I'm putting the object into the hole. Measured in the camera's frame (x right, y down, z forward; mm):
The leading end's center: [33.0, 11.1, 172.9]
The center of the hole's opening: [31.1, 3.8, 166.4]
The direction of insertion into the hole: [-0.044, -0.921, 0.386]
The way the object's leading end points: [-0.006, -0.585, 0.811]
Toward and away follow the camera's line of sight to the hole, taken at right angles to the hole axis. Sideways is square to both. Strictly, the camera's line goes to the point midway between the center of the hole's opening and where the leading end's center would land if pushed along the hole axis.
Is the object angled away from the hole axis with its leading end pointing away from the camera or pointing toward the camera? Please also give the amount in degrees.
Away, 31°
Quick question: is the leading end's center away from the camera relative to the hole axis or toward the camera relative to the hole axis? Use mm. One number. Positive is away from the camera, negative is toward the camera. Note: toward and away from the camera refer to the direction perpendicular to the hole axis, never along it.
9
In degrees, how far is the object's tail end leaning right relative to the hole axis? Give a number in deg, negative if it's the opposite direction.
5
